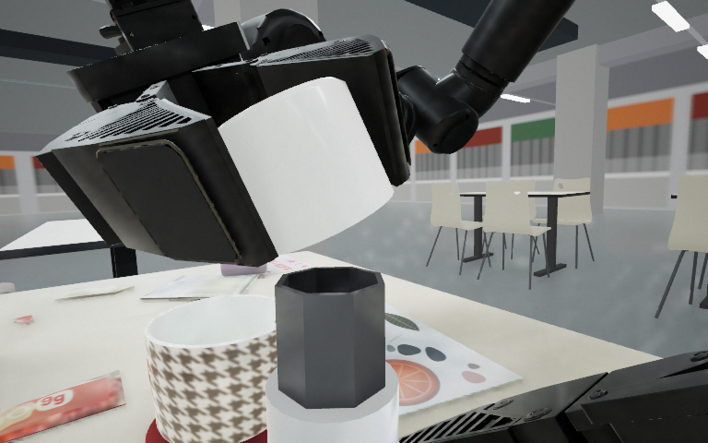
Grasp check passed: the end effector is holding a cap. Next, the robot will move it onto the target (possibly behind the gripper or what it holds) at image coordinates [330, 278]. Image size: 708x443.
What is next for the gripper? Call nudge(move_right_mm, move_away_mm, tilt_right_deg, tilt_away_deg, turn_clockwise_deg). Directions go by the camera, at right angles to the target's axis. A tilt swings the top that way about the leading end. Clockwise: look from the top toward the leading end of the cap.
nudge(-0.3, -0.1, 25, 6, 0)
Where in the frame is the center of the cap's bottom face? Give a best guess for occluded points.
(330, 219)
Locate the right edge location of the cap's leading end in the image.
(392, 189)
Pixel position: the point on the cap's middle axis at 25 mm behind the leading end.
(277, 112)
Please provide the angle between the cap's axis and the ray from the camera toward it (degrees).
79 degrees
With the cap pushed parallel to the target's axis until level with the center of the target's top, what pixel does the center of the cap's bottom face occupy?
(331, 278)
